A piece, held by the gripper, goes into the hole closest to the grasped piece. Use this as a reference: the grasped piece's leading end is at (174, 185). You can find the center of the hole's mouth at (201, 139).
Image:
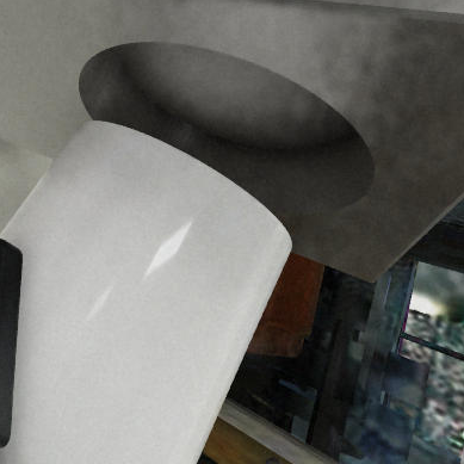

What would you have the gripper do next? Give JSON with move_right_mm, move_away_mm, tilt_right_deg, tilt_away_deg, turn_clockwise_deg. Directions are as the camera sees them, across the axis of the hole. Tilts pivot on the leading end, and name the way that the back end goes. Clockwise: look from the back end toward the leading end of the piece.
{"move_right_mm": 1.5, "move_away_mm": -20.6, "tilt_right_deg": 6, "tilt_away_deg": -7, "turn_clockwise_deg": 0}

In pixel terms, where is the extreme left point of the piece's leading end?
(80, 131)

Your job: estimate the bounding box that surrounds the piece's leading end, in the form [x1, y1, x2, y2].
[80, 118, 294, 250]

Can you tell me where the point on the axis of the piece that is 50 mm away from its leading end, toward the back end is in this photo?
(82, 340)

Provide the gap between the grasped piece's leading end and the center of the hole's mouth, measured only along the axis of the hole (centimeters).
0.66 cm

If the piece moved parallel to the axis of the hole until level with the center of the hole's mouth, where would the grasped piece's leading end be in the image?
(183, 166)
